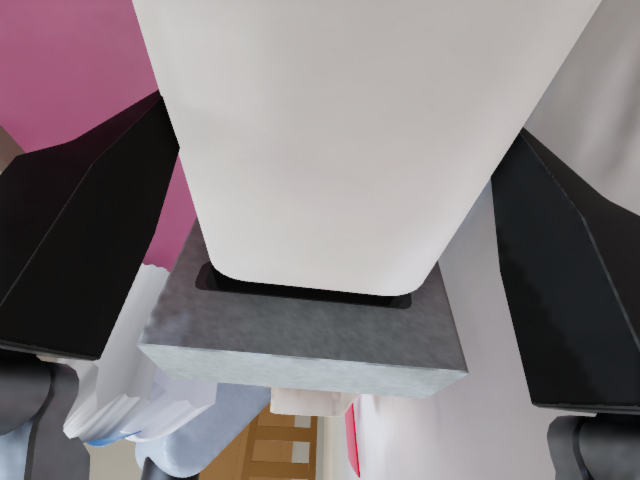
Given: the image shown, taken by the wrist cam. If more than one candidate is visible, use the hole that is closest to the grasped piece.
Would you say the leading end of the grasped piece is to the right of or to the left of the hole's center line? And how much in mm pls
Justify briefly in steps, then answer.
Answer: Leading end at (316, 279), hole at (306, 283)
Gap along the axis ≈ 1.7 mm
Pushed straight in, it lands at (316, 281)
Its miss has a component of 9.3 px to the right
Scale that way ≈ 2.36 px/mm
Offset = 9.3 / 2.36 = 3.9 mm
So: 3.9 mm right
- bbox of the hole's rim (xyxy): [202, 260, 404, 307]
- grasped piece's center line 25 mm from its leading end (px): (322, 241)
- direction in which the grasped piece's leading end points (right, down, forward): [-0.09, 0.64, 0.77]
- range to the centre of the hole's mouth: 12.0 cm
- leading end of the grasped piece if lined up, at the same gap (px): (306, 281)
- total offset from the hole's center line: 4.3 mm
